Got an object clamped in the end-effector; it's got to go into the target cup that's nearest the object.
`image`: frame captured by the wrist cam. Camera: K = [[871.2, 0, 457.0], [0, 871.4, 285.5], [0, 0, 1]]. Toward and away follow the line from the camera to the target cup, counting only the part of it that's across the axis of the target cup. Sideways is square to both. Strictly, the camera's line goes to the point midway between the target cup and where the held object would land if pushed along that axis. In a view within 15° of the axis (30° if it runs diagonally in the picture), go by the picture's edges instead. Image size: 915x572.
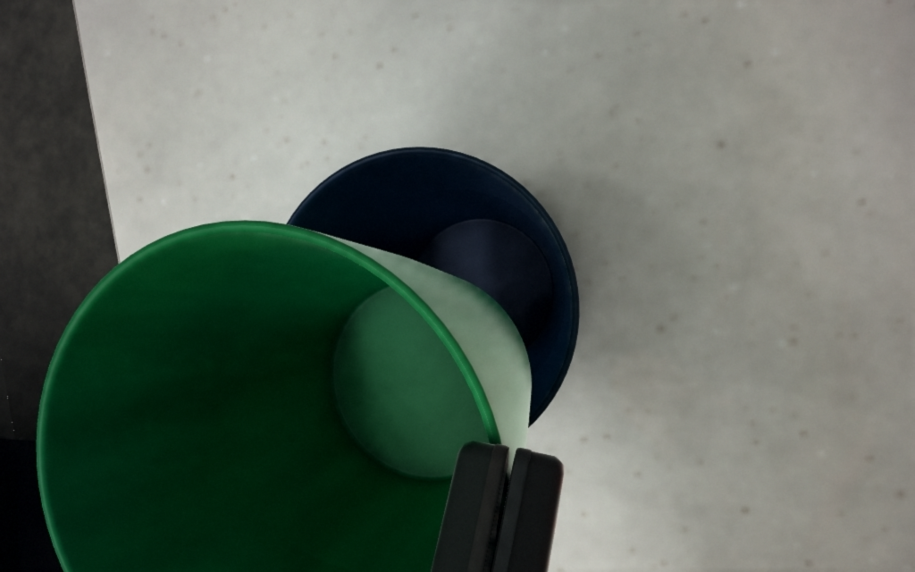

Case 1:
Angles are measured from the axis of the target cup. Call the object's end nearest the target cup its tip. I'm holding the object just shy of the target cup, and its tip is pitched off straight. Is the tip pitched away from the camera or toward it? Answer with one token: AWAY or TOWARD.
TOWARD
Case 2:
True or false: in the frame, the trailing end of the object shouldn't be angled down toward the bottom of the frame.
True
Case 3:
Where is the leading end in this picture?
(427, 377)
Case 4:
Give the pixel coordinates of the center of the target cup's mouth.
(414, 309)
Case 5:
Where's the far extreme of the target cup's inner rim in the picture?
(280, 365)
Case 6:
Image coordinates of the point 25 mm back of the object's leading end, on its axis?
(390, 401)
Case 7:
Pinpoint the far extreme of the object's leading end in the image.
(337, 413)
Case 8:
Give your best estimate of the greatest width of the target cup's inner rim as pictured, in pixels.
310 px
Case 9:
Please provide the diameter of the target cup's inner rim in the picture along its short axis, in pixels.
300 px
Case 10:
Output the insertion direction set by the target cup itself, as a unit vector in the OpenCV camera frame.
[0.23, -0.05, 0.97]
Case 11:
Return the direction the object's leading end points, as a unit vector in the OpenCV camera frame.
[0.28, -0.10, 0.95]
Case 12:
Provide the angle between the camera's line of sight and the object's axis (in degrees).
22 degrees
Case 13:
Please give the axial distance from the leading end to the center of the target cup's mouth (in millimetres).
3 mm
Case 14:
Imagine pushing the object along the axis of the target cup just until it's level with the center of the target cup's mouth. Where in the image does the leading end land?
(430, 376)
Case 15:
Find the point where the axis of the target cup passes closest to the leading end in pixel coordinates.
(411, 310)
